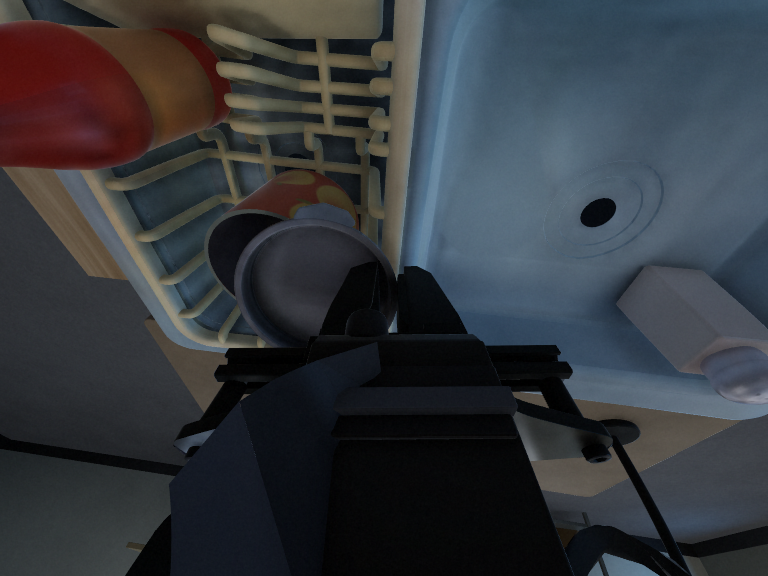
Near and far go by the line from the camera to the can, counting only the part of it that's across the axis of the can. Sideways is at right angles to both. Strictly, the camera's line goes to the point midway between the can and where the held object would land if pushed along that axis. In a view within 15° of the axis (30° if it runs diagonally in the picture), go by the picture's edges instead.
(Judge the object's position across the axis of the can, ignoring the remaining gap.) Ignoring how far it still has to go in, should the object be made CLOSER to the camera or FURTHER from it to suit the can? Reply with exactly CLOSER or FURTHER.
FURTHER
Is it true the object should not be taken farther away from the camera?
No
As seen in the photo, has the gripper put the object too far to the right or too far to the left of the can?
It has put it too far to the right.
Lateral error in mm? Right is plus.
21.4 mm
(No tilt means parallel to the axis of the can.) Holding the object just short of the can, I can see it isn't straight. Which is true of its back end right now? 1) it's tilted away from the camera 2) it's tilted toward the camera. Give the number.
2
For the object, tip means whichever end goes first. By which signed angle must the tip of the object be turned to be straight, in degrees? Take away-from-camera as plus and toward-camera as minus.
-15°
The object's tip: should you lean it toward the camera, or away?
toward
